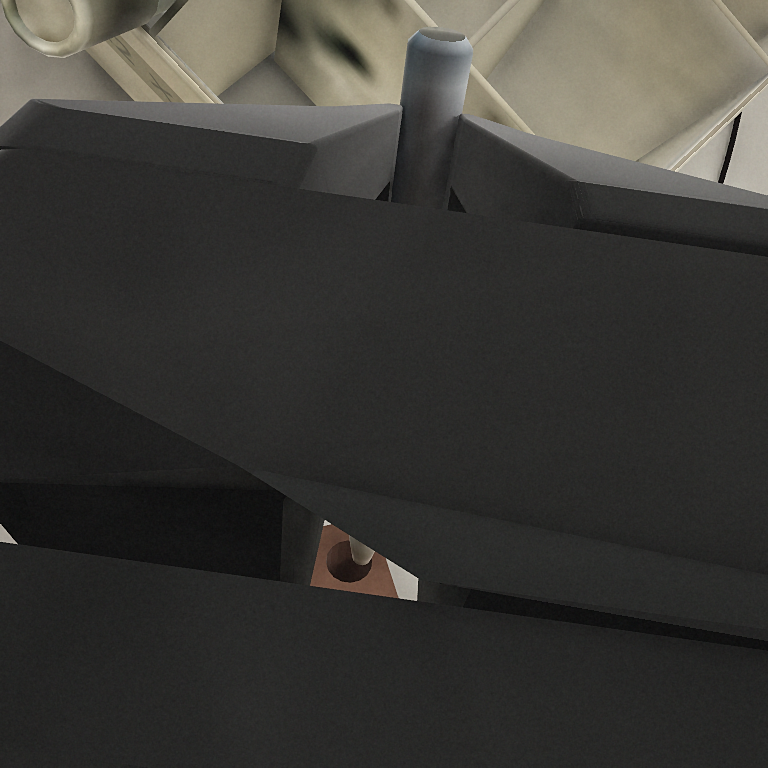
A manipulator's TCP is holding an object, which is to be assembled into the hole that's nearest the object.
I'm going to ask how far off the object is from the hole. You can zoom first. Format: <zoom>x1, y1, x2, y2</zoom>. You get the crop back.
<zoom>300, 500, 410, 610</zoom>
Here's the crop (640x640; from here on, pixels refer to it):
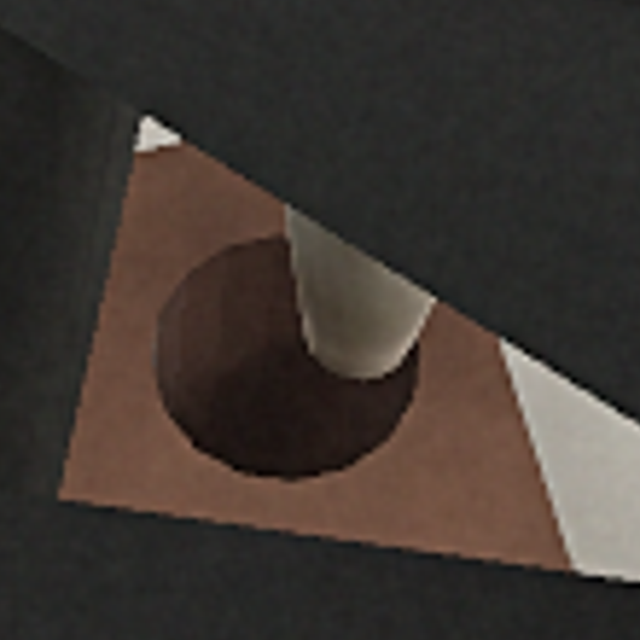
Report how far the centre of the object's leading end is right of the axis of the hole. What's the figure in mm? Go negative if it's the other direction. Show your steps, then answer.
Leading end at [358, 332], hole at [286, 355]
Gap along the axis ≈ 3.2 mm
Pushed straight in, it lands at [353, 365]
Its miss has a component of 67.7 px right
Scale that way ≈ 20.79 px/mm
Offset = 67.7 / 20.79 = 3.3 mm
Answer: 3.3
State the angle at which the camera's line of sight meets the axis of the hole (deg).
28
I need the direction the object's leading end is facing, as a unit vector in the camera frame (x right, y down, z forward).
[-0.11, 0.73, 0.67]
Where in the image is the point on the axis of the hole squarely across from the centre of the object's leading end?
[290, 323]
